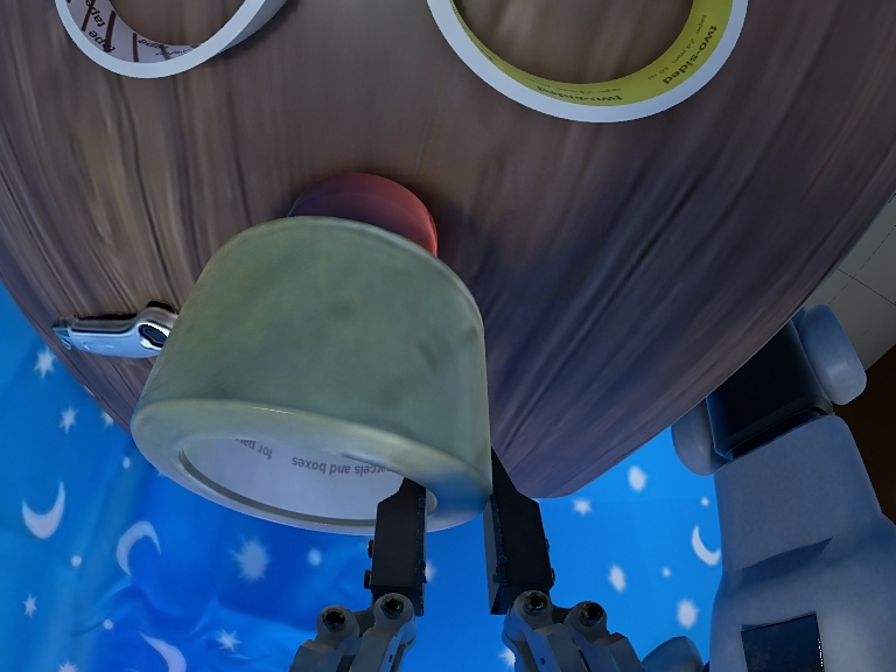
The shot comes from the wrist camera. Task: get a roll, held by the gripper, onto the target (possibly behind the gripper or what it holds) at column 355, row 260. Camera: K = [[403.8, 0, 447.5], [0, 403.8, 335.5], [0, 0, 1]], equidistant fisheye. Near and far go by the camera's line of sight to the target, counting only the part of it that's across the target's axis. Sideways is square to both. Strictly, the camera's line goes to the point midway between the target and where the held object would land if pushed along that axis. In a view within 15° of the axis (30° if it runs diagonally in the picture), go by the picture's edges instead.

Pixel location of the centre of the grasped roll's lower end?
[335, 337]

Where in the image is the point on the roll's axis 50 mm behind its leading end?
[311, 455]

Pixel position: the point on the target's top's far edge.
[341, 310]

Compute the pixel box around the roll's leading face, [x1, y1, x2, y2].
[200, 213, 482, 409]

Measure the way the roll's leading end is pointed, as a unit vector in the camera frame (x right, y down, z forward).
[0.01, -0.77, 0.64]

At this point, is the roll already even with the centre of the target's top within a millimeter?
No

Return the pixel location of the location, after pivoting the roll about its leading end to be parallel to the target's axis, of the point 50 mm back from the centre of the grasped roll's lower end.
[310, 457]

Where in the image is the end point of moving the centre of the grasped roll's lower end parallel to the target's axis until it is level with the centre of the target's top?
[350, 280]

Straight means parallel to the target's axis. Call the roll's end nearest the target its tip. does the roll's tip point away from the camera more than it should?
yes

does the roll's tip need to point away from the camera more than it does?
no

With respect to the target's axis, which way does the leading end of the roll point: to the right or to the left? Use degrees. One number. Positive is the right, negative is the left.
0

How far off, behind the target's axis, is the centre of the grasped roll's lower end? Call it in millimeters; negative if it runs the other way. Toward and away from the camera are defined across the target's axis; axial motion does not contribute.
12.4

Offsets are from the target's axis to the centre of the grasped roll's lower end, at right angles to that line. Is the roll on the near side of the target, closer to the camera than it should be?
No
